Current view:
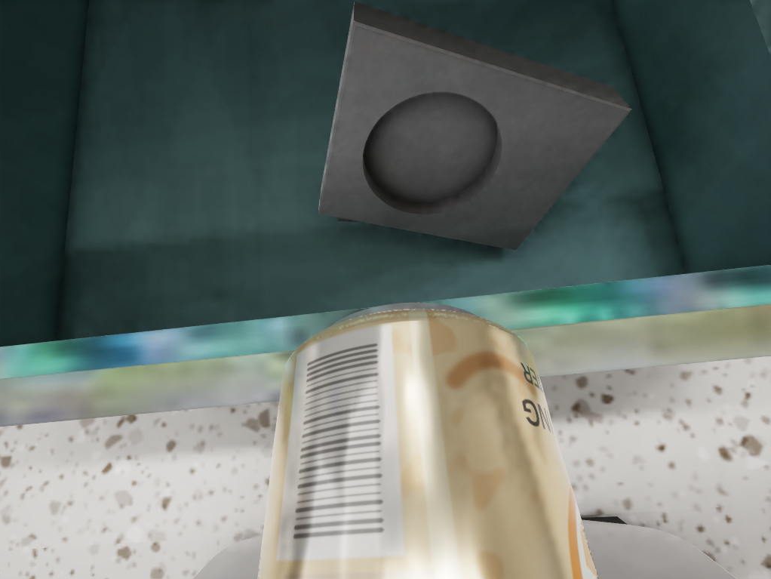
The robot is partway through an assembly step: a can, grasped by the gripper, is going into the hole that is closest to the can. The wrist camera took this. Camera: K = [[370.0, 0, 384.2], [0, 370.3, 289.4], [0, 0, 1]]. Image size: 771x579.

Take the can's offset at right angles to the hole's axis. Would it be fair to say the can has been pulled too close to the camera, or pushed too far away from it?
pulled
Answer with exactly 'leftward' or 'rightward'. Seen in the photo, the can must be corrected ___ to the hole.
rightward
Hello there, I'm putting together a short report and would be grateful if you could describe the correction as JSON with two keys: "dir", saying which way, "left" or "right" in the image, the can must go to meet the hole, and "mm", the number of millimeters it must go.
{"dir": "right", "mm": 18.7}
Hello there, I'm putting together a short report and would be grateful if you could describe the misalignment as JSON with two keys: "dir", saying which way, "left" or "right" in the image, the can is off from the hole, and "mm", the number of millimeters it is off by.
{"dir": "left", "mm": 18.7}
